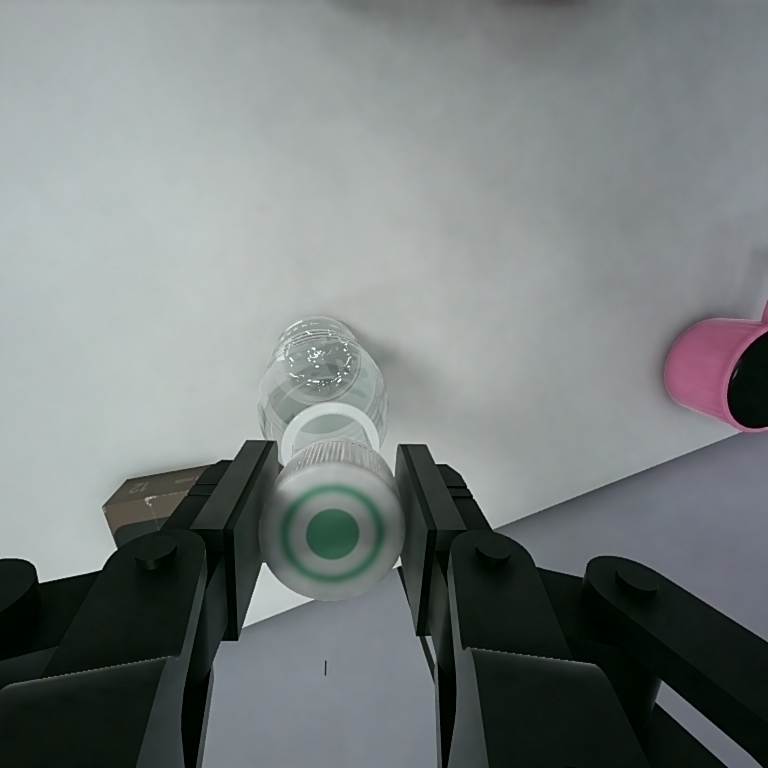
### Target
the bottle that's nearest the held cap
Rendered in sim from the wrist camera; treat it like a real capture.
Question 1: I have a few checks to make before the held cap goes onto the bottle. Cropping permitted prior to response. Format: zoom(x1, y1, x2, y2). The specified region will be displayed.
zoom(230, 380, 440, 590)
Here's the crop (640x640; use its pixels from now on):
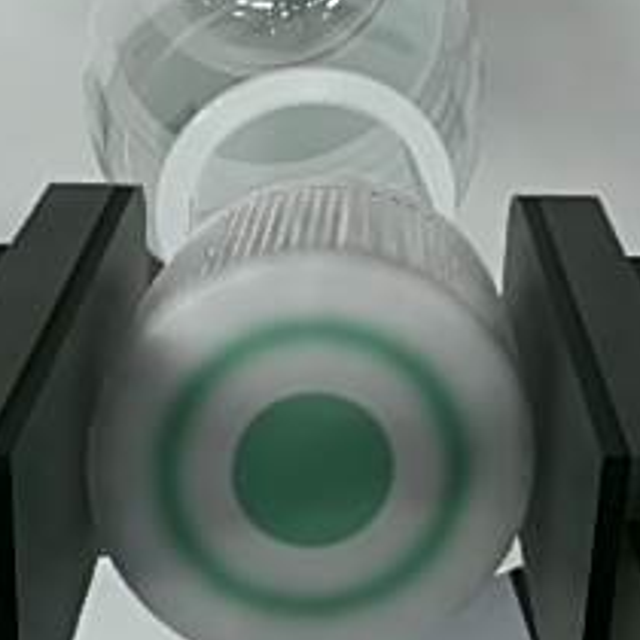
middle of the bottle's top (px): [322, 292]
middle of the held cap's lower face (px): [326, 353]
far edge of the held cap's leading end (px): [351, 524]
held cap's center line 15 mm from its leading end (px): [317, 437]
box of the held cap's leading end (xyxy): [141, 175, 507, 526]
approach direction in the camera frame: [-0.20, -0.26, 0.94]
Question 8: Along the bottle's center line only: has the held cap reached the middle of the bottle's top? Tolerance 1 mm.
no
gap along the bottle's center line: 1.39 cm
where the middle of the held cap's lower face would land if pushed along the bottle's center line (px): [314, 274]
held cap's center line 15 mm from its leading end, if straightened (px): [344, 466]
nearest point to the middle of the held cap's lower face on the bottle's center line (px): [335, 373]
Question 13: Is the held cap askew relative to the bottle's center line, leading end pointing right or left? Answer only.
right
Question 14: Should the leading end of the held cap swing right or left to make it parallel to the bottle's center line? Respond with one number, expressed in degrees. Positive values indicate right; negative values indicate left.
-6
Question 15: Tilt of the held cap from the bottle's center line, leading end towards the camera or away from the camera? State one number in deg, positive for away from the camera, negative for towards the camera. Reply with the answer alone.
10
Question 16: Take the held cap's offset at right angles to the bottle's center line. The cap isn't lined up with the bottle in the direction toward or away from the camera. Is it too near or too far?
Too near
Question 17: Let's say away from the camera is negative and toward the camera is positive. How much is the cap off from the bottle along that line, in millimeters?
+2.0 mm
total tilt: 11°
